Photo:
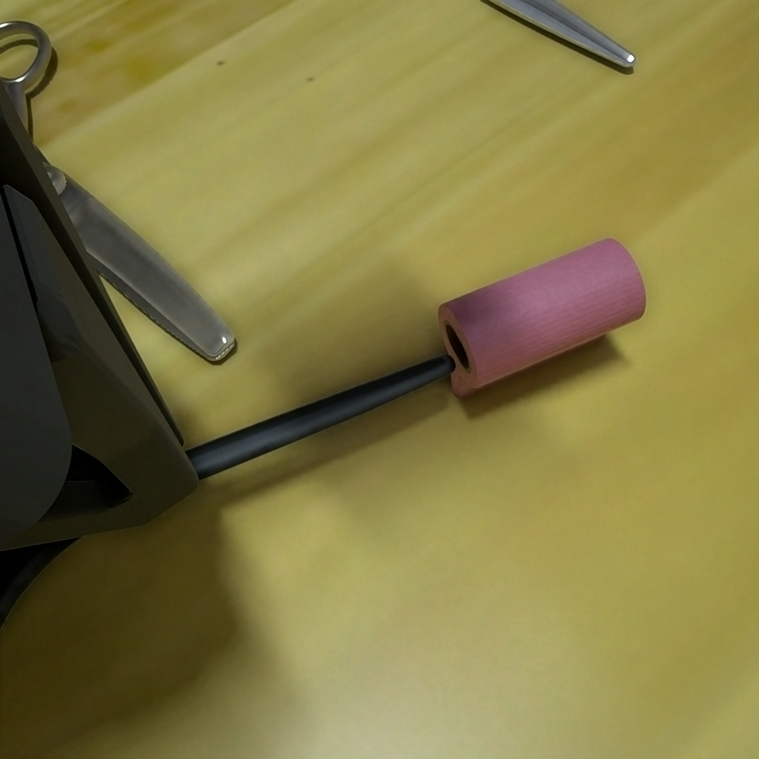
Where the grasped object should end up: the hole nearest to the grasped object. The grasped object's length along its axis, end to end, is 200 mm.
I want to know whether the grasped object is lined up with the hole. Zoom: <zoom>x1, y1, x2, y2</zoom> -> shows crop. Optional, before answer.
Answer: <zoom>260, 250, 510, 500</zoom>
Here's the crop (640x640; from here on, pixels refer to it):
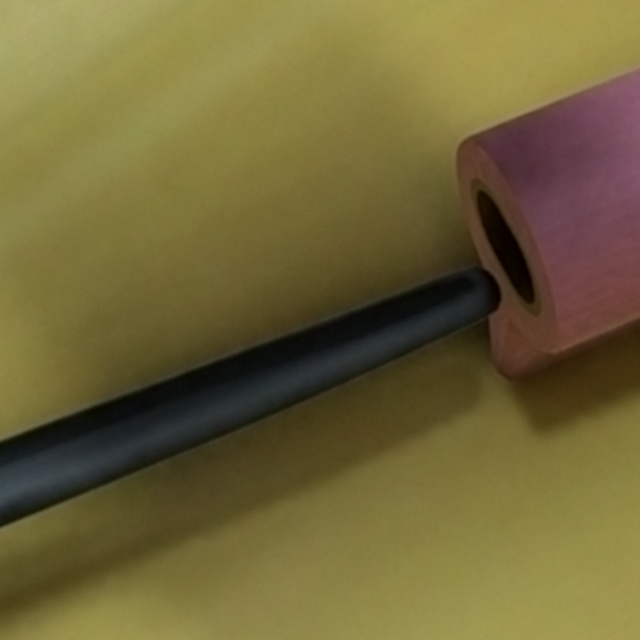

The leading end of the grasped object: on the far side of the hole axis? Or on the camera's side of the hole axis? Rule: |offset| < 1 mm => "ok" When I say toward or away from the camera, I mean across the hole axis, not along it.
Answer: ok

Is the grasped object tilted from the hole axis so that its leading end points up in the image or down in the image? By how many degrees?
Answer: 1° down

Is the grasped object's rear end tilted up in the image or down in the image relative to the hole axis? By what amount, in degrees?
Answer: 1° up

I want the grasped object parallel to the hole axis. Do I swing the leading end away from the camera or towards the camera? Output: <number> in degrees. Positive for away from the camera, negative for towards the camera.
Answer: 0

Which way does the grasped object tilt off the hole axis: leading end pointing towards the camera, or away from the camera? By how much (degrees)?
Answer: 0°

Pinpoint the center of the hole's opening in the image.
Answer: (505, 247)

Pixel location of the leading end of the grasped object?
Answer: (497, 283)

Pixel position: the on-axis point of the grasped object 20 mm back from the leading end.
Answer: (258, 377)

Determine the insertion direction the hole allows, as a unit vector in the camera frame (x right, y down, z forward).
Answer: [0.91, -0.38, 0.15]

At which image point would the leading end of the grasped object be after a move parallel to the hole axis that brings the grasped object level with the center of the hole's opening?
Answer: (517, 275)

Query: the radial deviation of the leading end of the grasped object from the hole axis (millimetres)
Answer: 2.4
